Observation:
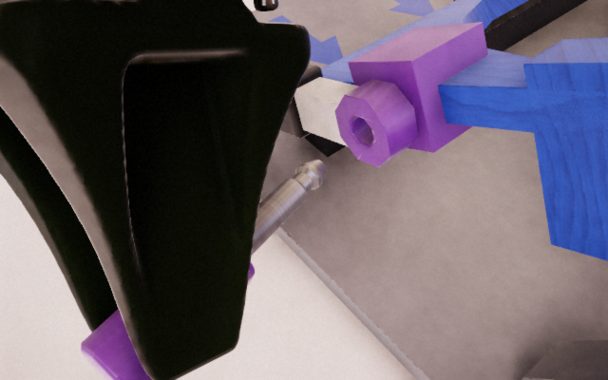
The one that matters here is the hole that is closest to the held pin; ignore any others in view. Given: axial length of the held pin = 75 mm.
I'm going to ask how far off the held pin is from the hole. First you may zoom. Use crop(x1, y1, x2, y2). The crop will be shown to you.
crop(230, 100, 410, 280)
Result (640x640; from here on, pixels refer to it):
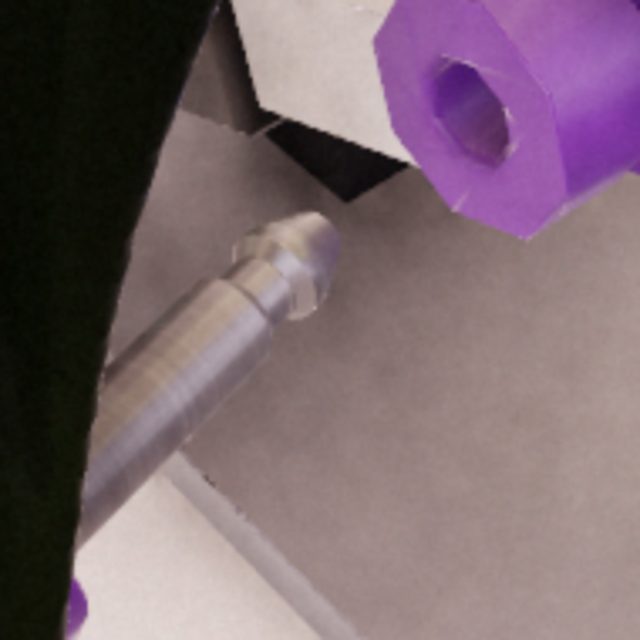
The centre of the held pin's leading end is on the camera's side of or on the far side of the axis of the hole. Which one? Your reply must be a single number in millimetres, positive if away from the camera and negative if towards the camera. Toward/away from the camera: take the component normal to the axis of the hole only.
1
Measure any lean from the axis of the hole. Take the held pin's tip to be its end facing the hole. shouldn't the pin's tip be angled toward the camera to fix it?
yes
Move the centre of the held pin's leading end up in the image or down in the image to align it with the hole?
Up
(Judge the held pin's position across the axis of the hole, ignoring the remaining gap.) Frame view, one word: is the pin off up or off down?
down
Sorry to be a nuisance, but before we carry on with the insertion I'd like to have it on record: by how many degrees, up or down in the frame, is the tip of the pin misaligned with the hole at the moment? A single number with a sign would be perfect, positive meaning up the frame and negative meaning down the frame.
+10°
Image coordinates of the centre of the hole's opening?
(465, 112)
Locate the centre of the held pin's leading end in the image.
(320, 231)
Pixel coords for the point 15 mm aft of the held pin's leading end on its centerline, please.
(204, 346)
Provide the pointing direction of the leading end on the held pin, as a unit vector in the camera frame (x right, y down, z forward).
[0.60, -0.60, 0.53]
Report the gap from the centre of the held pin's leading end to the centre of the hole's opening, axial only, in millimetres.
17
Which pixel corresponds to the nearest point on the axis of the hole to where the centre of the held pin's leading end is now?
(311, 211)
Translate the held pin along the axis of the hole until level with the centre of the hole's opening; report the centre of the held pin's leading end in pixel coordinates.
(473, 131)
